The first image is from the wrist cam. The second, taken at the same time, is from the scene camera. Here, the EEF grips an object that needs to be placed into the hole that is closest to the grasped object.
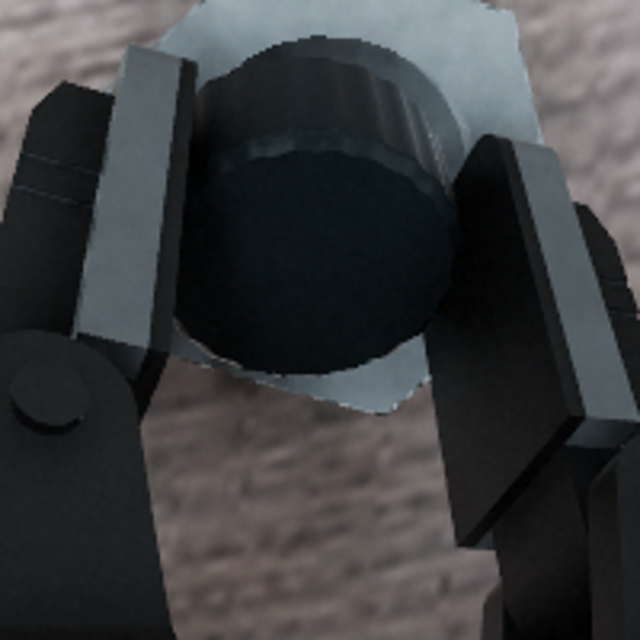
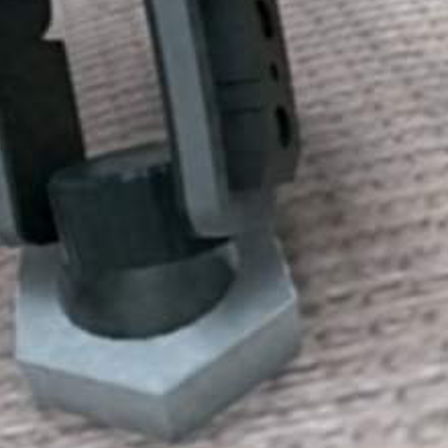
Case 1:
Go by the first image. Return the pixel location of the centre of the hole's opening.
(328, 186)
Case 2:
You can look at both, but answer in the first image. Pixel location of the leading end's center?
(296, 184)
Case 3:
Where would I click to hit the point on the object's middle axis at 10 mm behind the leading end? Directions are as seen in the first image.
(303, 240)
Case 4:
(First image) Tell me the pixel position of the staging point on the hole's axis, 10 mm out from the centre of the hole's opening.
(331, 201)
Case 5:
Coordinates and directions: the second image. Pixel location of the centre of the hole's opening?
(144, 269)
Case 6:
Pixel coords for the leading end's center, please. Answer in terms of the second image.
(153, 241)
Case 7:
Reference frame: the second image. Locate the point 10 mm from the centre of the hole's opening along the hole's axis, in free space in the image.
(131, 228)
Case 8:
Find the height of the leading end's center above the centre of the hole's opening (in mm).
8.0
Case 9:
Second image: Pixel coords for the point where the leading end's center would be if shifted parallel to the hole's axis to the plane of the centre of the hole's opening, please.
(163, 274)
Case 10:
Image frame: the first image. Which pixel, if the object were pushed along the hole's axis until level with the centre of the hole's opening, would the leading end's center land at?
(296, 173)
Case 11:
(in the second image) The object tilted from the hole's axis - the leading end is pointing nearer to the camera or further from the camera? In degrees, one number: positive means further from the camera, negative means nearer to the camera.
-25
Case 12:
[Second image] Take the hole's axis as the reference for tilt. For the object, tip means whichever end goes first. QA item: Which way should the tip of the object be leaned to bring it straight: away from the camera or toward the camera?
The tip should be leaned 25° away from the camera.
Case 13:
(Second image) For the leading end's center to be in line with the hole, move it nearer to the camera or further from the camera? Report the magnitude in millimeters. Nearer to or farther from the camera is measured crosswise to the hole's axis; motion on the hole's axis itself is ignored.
2.6 mm further
